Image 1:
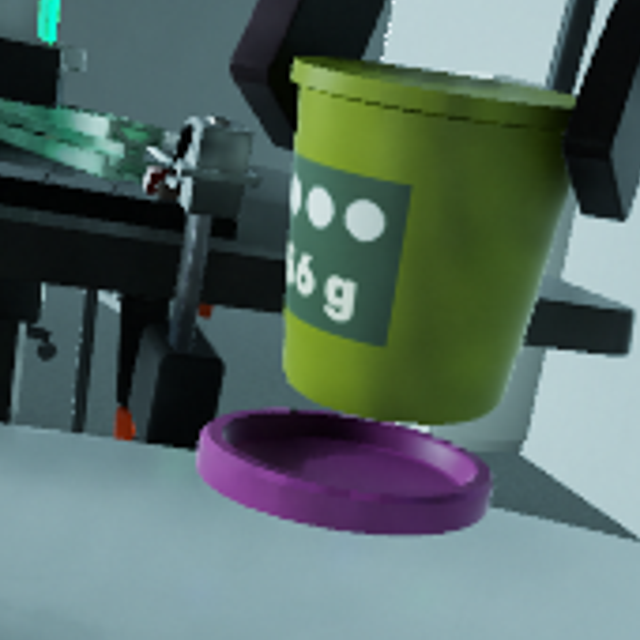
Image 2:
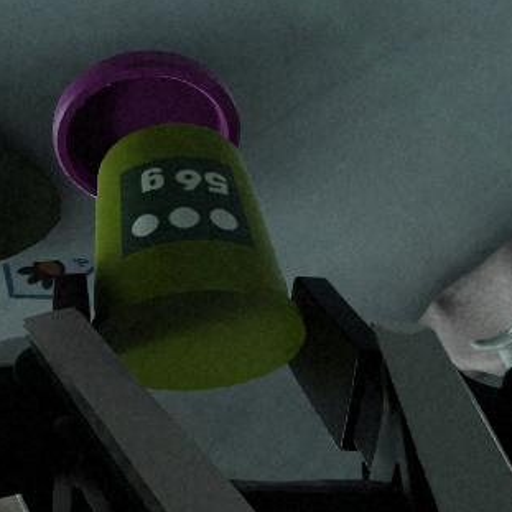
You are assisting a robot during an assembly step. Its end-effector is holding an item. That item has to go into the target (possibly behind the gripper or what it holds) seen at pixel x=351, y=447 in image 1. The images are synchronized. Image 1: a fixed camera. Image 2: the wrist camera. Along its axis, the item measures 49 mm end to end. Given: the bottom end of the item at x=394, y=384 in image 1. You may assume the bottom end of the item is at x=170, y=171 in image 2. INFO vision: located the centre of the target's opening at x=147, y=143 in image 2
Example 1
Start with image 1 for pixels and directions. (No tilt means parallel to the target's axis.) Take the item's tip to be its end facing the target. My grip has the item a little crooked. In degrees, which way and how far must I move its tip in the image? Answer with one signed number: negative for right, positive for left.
2°
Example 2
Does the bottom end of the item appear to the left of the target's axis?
No
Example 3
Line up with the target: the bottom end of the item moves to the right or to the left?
Left
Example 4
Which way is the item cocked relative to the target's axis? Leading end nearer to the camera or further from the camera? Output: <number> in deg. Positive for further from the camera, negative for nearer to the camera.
7
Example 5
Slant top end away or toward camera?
away
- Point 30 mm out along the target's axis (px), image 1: x=381, y=273
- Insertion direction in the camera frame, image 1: [-0.18, 0.96, 0.21]
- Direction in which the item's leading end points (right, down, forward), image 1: [-0.15, 0.93, 0.34]
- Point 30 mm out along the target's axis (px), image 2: x=153, y=224
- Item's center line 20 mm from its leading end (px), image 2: x=176, y=235
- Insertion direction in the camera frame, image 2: [-0.01, -0.72, 0.69]
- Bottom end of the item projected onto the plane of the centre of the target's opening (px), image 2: x=166, y=141
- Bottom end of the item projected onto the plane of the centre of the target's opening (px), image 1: x=381, y=454
